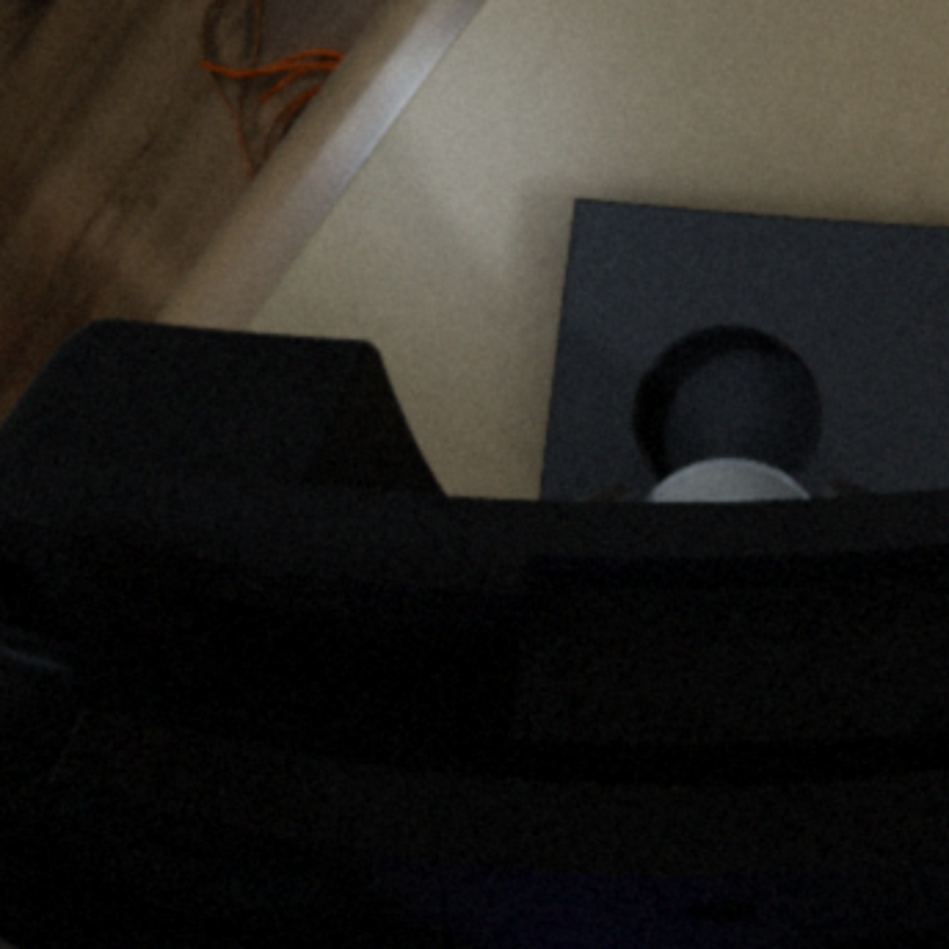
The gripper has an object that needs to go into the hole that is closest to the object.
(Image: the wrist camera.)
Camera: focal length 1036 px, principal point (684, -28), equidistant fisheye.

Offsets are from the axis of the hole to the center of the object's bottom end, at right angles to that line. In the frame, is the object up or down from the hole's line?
It's down from the line in the frame.
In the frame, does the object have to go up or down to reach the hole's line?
It has to go up in the frame.
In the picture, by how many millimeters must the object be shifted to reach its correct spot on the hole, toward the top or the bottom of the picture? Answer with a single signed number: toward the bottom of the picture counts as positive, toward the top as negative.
-22.1 mm
